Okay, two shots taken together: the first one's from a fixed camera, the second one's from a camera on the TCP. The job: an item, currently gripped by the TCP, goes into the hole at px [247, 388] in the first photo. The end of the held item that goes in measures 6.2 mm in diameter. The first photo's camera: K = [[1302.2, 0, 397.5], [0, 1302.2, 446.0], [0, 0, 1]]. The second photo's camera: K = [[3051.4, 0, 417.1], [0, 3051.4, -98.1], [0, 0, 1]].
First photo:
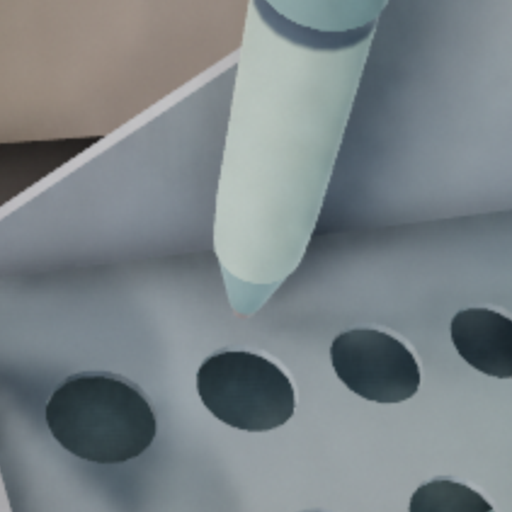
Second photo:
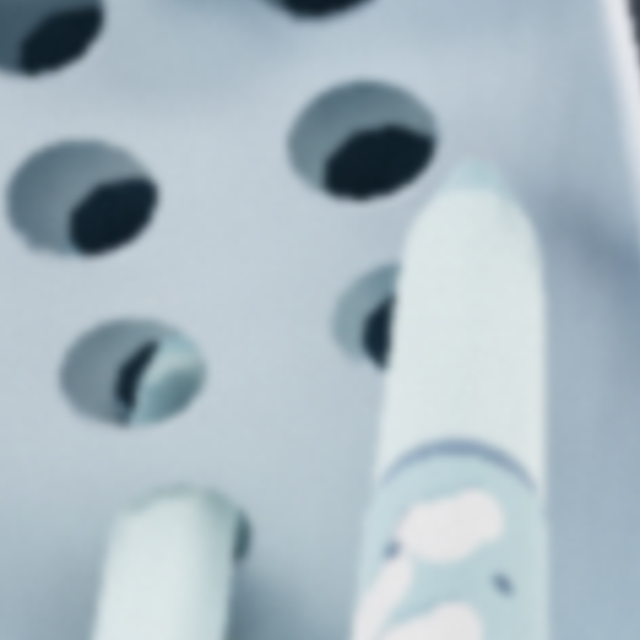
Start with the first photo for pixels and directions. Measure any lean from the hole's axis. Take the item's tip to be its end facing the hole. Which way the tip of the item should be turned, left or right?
It should be turned to the left.

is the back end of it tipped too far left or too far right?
left

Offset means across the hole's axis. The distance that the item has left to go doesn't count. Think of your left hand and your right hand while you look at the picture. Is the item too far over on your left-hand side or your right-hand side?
It's too far over on the left-hand side.

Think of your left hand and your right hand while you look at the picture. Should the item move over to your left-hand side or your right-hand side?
It should move over to the right-hand side.

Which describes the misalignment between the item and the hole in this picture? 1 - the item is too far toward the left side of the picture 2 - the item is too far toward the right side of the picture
1

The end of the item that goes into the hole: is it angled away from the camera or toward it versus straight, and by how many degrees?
Away from the camera, 11.2°

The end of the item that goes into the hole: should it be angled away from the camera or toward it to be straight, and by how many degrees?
Toward the camera, 11.2°

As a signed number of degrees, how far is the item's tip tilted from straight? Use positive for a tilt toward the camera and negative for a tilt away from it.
-11.2°

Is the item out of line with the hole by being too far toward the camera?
No
